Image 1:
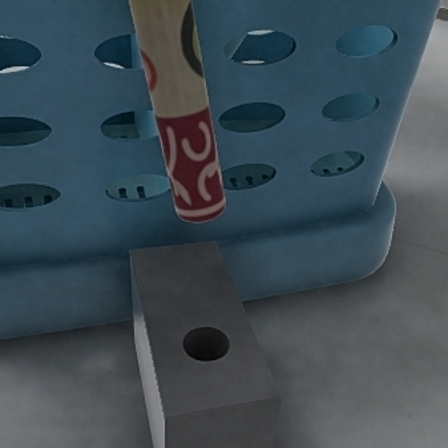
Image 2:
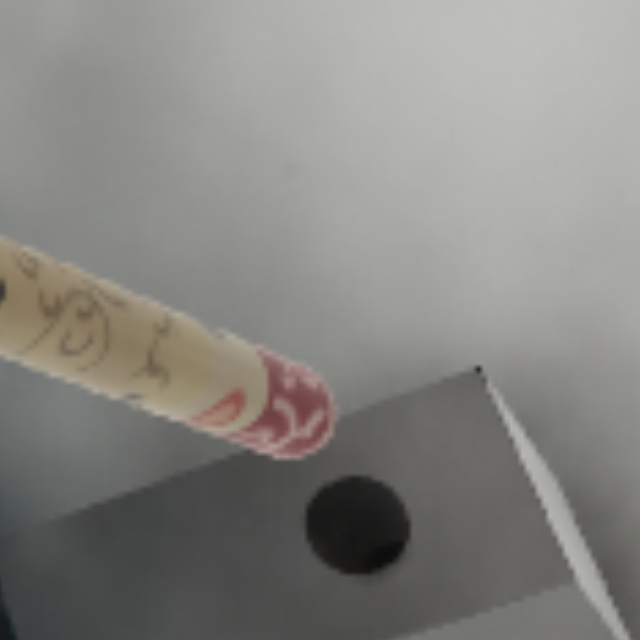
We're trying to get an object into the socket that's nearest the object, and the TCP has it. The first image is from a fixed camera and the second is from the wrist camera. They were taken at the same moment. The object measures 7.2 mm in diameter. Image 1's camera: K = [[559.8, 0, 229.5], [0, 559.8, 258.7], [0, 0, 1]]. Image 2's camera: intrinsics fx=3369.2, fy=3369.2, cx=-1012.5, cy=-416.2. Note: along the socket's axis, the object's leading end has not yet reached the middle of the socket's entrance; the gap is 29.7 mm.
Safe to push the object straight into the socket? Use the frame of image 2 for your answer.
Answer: Not yet. Tilt the object's rear end 7° right and 11° up in the image, pivoting on its lower end. Shift the object 2.5 mm left and 1.9 mm up in the image. Then slide it straight in.
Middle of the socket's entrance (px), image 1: [206, 343]
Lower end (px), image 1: [202, 213]
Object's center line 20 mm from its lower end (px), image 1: [174, 73]
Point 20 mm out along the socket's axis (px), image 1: [210, 255]
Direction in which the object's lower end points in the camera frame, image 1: [0.15, 0.84, 0.53]
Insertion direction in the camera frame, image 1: [-0.06, 0.79, 0.61]
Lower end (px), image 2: [293, 413]
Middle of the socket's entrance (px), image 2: [356, 525]
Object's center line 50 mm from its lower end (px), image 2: [32, 309]
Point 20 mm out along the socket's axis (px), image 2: [290, 441]
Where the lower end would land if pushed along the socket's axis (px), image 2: [392, 541]
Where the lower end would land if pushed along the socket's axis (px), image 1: [196, 354]
